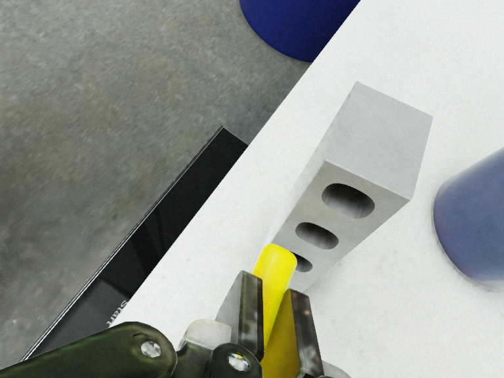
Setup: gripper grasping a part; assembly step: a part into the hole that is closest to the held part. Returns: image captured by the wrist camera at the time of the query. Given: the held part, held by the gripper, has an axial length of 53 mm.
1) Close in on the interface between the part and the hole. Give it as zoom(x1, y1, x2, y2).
zoom(240, 160, 410, 330)
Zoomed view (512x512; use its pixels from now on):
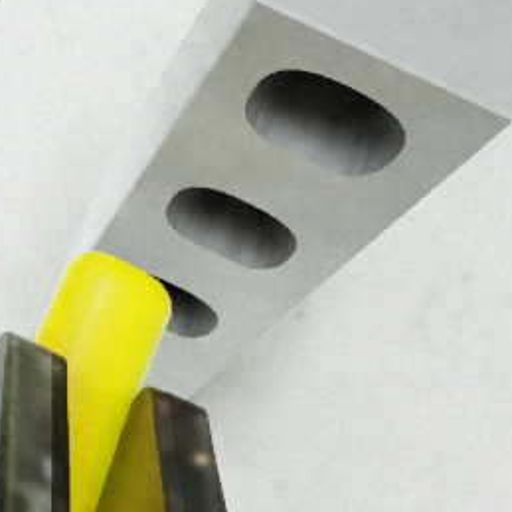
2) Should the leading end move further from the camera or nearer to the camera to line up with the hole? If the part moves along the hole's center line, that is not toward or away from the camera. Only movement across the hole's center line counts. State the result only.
nearer
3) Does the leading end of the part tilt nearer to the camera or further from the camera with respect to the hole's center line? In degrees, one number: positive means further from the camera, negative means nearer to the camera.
-10
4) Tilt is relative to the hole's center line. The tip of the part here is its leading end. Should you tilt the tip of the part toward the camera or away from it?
away
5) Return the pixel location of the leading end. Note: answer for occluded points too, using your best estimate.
(126, 269)
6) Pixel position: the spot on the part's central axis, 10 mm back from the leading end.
(92, 353)
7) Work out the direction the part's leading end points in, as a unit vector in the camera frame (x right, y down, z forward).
[0.39, -0.86, 0.33]
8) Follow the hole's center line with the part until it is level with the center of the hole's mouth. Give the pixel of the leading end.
(151, 208)
